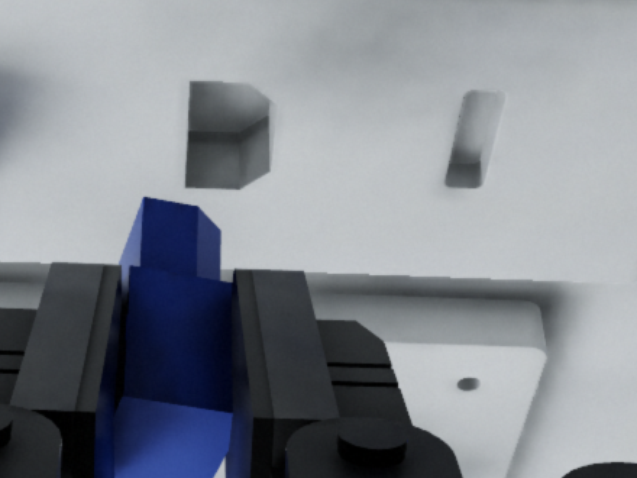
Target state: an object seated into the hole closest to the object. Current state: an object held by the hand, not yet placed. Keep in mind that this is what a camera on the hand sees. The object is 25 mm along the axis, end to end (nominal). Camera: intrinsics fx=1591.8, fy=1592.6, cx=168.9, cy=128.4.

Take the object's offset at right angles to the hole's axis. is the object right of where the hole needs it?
no
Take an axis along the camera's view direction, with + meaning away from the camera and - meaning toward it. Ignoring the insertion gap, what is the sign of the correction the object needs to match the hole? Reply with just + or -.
+
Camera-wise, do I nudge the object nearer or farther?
farther
